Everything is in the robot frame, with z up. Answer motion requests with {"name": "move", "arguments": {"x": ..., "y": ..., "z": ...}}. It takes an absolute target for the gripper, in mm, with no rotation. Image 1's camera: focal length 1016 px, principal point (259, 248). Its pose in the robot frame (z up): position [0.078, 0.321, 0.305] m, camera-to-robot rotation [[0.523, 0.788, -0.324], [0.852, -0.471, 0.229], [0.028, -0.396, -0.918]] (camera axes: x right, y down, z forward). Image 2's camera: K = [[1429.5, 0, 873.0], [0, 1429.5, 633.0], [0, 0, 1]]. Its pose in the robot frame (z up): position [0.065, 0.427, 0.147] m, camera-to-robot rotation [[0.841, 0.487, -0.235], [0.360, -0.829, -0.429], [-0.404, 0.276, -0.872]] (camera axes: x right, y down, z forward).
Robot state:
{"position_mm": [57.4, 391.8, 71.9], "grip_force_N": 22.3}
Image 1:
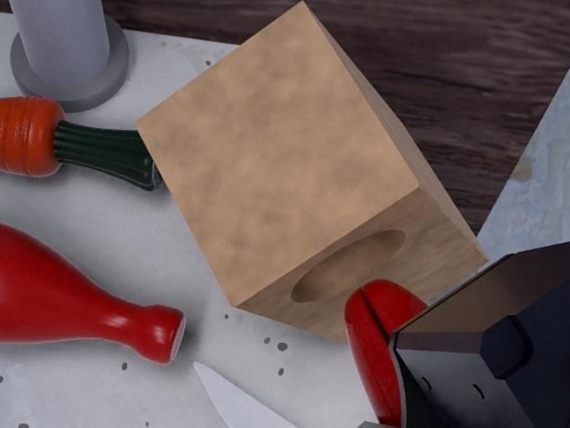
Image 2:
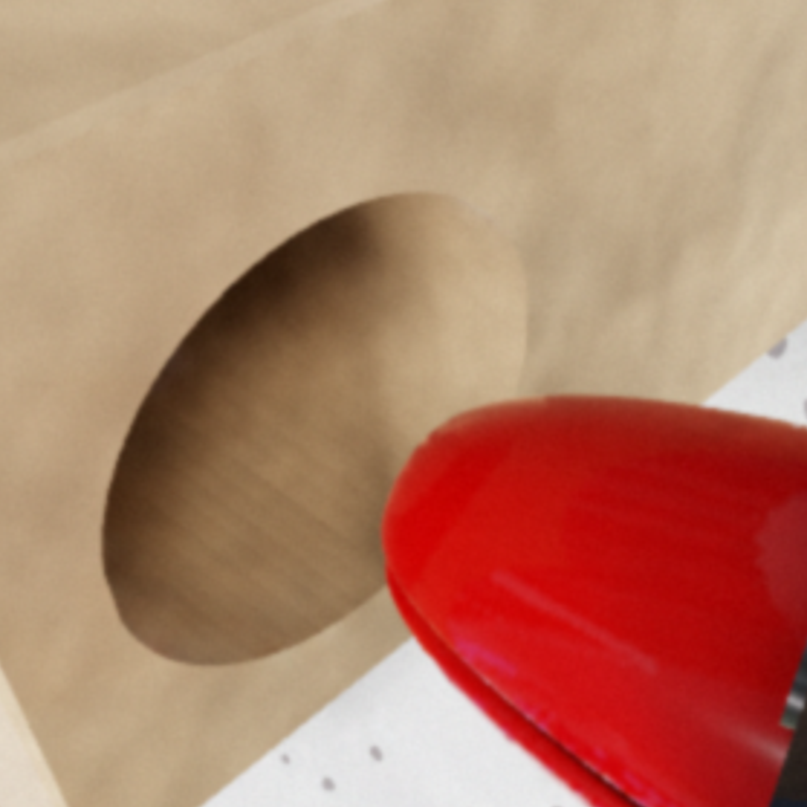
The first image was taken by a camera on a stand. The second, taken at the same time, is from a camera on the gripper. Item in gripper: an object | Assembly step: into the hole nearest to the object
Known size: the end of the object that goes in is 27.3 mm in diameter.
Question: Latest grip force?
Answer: 22.3 N

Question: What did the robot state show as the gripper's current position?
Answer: [57.4, 391.8, 71.9]

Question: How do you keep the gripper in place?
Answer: {"name": "move", "arguments": {"x": 57.4, "y": 391.8, "z": 71.9}}
